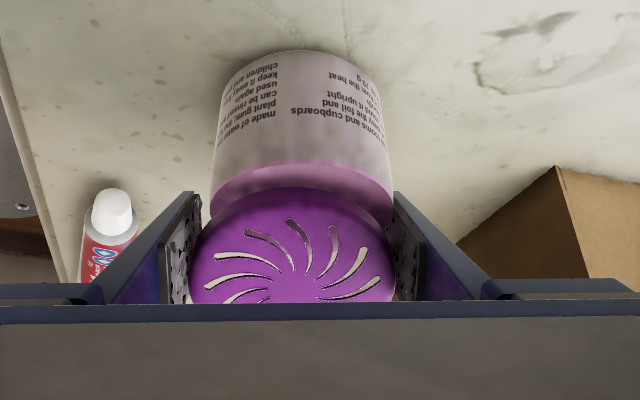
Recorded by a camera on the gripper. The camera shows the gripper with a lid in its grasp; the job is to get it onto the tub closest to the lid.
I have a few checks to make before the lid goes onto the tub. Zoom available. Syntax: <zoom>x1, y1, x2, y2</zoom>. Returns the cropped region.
<zoom>100, 60, 440, 400</zoom>
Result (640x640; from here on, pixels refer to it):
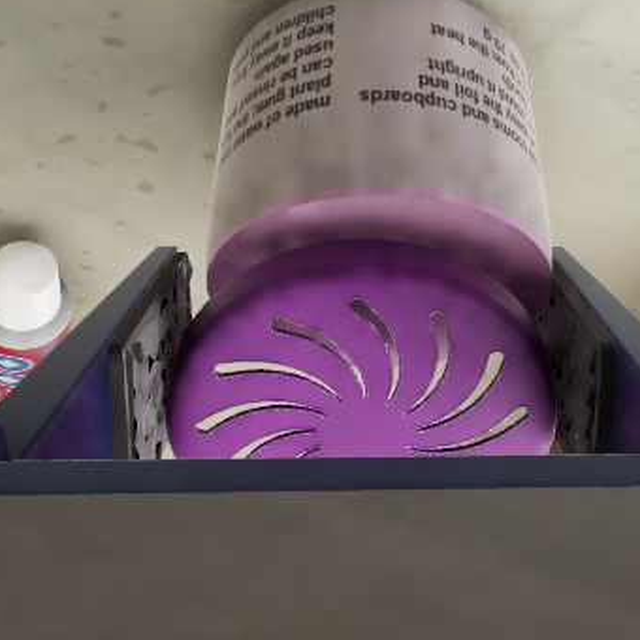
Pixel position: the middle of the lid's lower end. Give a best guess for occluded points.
(363, 400)
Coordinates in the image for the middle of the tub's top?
(380, 294)
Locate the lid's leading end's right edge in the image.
(550, 396)
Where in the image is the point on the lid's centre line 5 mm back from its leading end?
(363, 420)
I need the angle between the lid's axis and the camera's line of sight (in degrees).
41°
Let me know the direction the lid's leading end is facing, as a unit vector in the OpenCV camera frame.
[-0.05, -0.54, 0.84]
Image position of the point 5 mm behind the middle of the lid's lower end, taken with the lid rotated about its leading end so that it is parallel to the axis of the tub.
(363, 428)
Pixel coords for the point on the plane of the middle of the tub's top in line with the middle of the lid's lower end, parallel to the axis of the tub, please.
(363, 319)
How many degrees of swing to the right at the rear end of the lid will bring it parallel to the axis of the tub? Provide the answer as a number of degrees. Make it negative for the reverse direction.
-1
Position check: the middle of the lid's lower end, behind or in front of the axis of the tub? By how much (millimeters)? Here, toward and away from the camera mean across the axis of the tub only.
behind, 8.9 mm
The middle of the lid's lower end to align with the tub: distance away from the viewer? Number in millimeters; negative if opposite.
-8.9
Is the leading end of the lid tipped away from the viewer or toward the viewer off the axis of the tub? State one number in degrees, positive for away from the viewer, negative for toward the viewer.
26
